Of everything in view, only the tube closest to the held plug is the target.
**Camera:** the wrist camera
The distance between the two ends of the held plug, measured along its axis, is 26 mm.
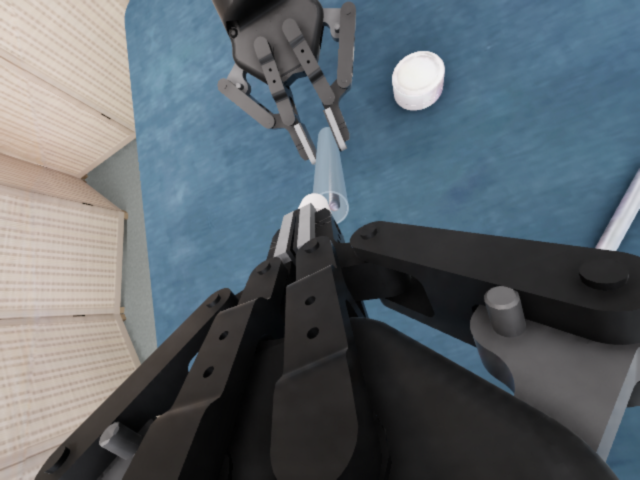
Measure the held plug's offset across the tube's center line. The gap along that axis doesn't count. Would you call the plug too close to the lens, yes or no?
Yes

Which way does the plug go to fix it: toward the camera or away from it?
Away from the camera, 2.4 mm.

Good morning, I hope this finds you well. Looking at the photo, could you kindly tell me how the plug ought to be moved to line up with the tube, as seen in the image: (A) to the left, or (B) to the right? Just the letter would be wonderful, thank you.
B

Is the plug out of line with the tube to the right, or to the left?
left

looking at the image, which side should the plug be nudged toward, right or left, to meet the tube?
right
